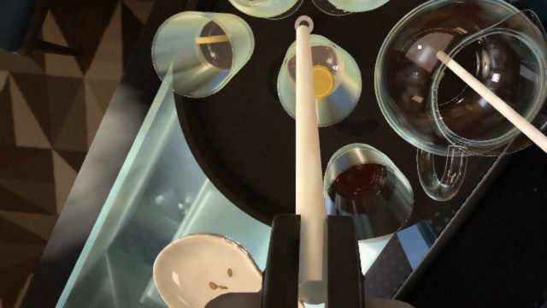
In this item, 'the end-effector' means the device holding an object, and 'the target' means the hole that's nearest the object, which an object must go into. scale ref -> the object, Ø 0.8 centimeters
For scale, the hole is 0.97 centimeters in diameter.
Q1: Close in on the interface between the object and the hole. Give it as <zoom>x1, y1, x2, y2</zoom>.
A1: <zoom>250, 0, 350, 100</zoom>
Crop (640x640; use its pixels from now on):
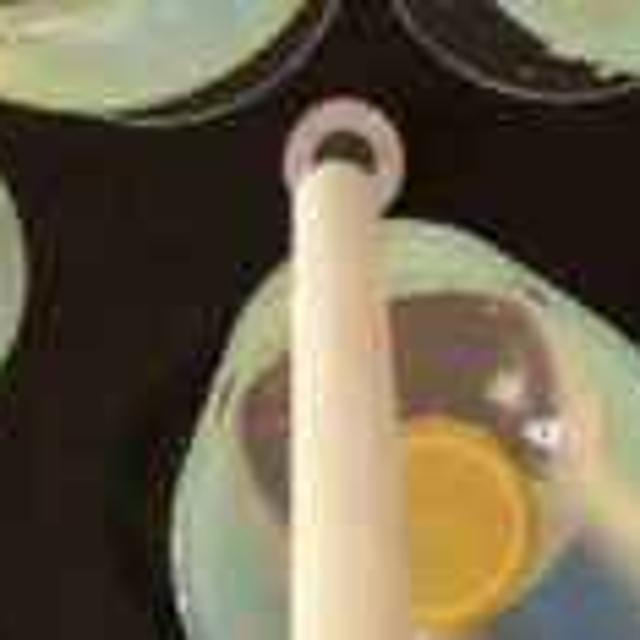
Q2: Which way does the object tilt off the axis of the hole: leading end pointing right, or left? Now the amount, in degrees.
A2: Left, 1.1°
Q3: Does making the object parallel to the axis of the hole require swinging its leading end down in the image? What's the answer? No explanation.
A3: Yes
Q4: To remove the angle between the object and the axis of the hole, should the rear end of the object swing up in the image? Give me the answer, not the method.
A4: Yes
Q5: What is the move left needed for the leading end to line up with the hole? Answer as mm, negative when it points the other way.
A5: -0.8
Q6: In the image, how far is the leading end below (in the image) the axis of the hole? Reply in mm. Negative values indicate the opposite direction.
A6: -0.5
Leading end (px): (336, 203)
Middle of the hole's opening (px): (343, 163)
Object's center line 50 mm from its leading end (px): (343, 382)
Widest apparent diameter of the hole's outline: 71 px
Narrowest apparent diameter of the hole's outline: 66 px
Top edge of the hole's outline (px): (344, 128)
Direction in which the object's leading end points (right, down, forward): [0.04, -0.51, 0.86]
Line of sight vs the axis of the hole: 1.6°
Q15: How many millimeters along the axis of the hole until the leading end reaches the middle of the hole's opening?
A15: Hard to tell when looking along the axis: roughly 127 to 172 mm. A look from the side would settle it.
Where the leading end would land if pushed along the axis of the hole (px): (338, 159)
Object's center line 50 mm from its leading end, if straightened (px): (334, 229)
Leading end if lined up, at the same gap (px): (344, 208)
